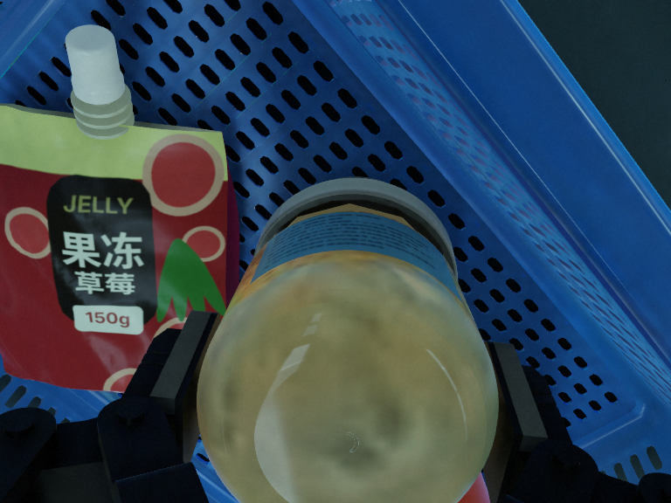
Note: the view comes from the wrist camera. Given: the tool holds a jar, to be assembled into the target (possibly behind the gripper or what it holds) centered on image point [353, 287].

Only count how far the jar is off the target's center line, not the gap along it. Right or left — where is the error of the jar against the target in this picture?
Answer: Left
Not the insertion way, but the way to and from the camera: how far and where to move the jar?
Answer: 3 mm farther from the camera
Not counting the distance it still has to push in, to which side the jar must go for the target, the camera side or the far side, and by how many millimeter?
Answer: To the far side, 3 mm.
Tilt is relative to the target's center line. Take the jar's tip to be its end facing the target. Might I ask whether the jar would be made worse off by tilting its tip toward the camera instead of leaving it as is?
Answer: No
